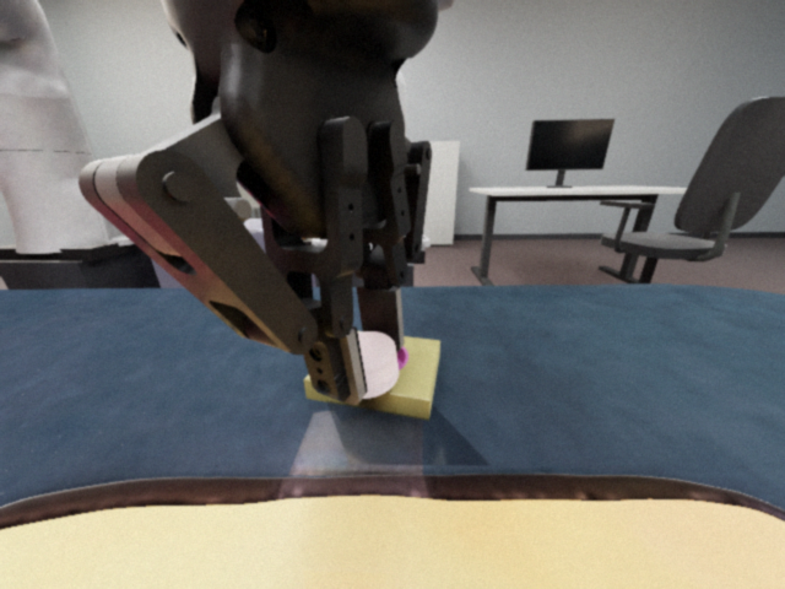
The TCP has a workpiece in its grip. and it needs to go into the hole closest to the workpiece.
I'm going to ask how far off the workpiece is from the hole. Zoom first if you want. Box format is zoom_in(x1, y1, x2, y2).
zoom_in(290, 320, 470, 500)
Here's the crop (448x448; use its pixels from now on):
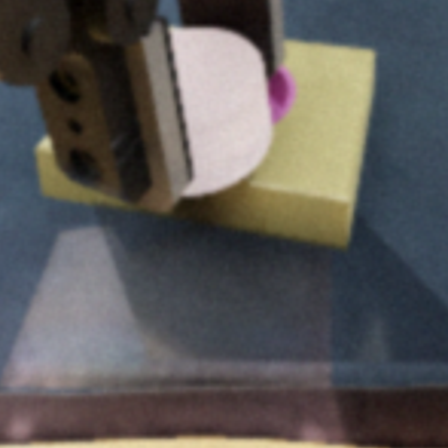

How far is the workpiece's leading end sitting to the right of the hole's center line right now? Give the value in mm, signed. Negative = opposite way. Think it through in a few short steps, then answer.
Leading end at (195, 137), hole at (215, 89)
Gap along the axis ≈ 3.1 mm
Pushed straight in, it lands at (195, 149)
Its miss has a component of 22.6 px to the left
Scale that way ≈ 4.51 px/mm
Offset = 22.6 / 4.51 = 5.0 mm
Final answer: -5.0

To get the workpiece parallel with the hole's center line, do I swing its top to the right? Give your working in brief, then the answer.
Leading end at (195, 137)
10 mm back along its center line: (188, 98)
If it were straight, that would be at (193, 96)
The difference has a component of 4.4 px to the left
At about 5.0 px/mm, that's 4.4 / 5.0 = 0.9 mm
Its top leans asin(0.9 / 10) = 5° that way, so its leading end points to the right
Final answer: Yes

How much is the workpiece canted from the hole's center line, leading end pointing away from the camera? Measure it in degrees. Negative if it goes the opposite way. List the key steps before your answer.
If it were straight, the workpiece would be seen about 52° from end-on
It's seen about 49° from end-on
Its top leans 52 - 49 = 3° nearer to the camera, so its leading end points further from the camera
Final answer: 3

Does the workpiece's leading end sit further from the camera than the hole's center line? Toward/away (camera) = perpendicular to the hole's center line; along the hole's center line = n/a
No

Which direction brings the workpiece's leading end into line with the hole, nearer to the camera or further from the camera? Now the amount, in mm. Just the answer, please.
Further, 21.0 mm

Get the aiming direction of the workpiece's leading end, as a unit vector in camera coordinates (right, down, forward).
[0.10, 0.89, 0.44]
